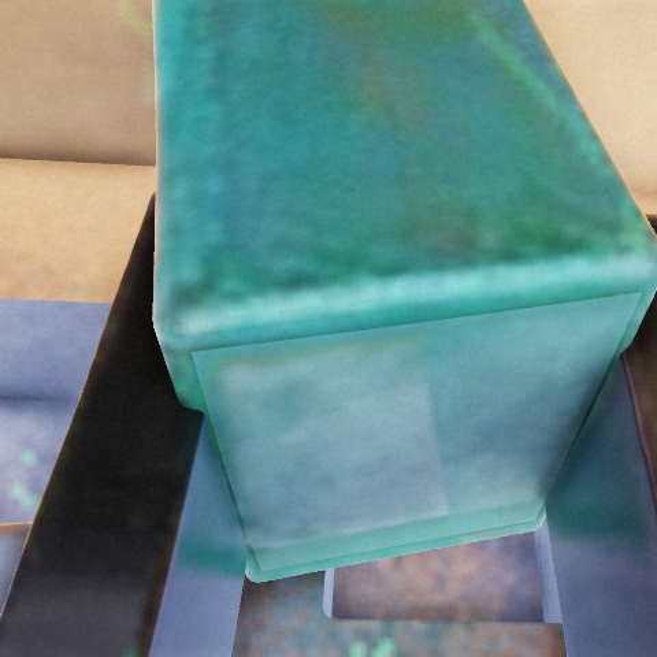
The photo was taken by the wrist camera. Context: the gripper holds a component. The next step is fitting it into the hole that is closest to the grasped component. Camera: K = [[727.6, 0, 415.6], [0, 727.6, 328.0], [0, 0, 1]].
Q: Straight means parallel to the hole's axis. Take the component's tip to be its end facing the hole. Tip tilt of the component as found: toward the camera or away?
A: As found, the tip is tilted 4.4° away from the camera.

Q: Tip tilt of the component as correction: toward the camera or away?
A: As correction, the tip should be tilted 4.4° toward the camera.

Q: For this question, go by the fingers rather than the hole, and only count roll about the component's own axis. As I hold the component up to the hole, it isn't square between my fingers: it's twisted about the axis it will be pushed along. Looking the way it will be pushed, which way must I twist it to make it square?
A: Clockwise

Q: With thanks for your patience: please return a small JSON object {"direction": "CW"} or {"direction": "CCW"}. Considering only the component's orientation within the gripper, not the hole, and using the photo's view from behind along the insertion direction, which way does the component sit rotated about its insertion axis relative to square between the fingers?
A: {"direction": "CCW"}

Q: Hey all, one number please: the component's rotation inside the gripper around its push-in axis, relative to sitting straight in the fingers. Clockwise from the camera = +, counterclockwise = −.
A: -12.1°

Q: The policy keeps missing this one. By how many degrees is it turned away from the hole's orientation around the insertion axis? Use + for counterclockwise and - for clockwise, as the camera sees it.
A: 12.2°

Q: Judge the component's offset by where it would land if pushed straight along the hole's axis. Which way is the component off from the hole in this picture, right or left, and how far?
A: Left, 11.2 mm

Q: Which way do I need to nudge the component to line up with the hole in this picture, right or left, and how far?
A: Right, 11.2 mm
